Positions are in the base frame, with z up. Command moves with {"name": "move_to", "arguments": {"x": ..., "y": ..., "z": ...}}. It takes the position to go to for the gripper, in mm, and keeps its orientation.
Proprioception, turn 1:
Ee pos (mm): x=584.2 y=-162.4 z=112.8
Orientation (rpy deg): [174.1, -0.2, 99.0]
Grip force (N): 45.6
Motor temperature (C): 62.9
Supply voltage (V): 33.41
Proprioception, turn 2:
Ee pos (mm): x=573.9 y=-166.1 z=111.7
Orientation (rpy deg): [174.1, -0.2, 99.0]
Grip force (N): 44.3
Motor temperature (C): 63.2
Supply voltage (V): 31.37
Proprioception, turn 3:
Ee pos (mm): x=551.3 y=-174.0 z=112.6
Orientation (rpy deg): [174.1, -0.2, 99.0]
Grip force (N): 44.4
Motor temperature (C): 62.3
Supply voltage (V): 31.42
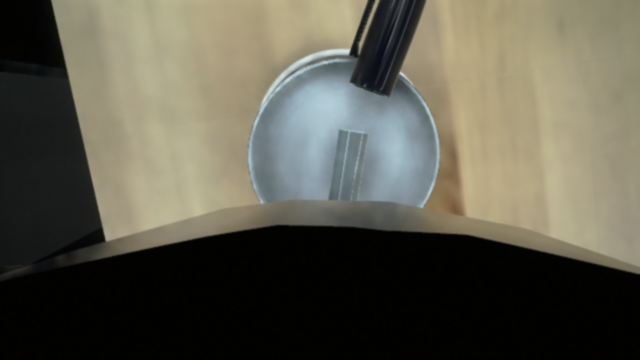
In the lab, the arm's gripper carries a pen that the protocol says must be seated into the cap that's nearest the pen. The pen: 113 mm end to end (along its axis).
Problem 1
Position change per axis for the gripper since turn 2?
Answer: x=-22.6 y=-7.9 z=0.9
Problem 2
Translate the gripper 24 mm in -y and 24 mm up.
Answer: {"name": "move_to", "arguments": {"x": 551.3, "y": -198.0, "z": 136.6}}
